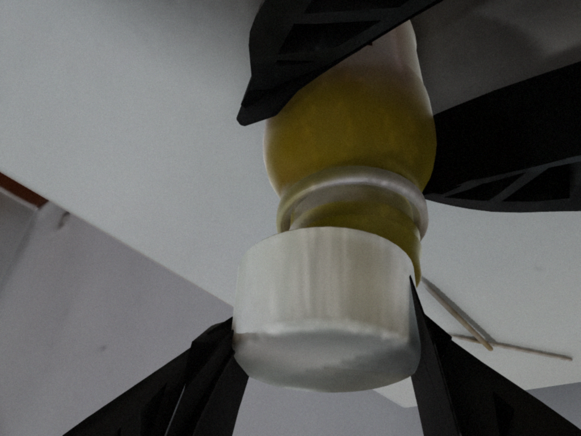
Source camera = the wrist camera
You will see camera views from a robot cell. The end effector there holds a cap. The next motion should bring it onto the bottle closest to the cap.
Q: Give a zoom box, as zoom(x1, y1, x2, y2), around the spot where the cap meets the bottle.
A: zoom(160, 106, 490, 436)
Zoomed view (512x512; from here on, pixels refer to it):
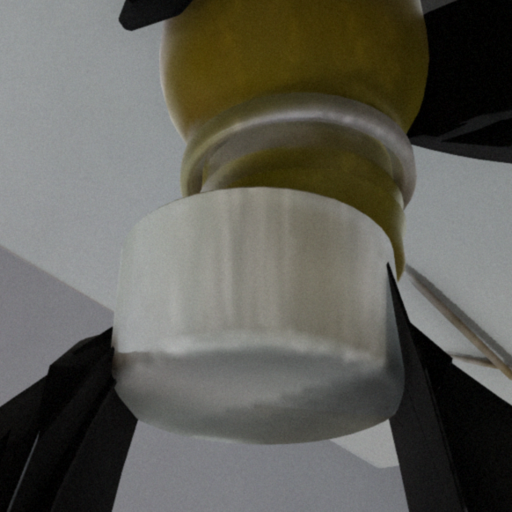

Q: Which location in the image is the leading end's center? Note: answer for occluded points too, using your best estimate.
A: [255, 262]

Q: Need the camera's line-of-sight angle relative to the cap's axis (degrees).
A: 61

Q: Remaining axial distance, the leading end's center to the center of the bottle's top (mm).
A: 2.0 mm

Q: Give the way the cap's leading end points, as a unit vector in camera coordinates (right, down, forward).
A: [0.04, -0.80, 0.59]

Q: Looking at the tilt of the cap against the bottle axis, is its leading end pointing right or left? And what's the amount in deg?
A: 0°

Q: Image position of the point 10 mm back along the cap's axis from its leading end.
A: [255, 343]

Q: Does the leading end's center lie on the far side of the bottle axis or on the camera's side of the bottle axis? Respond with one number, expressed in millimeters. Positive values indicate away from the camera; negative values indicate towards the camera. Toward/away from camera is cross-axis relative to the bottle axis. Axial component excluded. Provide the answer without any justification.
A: -7.6

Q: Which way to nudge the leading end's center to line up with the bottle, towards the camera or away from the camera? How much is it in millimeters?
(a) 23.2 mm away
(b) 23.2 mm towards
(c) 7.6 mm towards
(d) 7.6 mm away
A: d

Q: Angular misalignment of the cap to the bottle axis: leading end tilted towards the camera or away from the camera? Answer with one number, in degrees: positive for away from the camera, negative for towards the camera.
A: -1

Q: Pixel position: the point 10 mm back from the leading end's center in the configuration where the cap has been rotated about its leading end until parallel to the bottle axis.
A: [255, 343]

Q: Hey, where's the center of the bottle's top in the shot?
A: [305, 279]

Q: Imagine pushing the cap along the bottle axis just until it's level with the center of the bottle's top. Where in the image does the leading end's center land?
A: [255, 248]

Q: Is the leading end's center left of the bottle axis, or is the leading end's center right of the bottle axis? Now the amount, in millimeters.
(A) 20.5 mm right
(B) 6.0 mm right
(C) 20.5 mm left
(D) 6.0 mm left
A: D

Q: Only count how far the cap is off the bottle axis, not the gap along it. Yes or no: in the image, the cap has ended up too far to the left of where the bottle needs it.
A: Yes
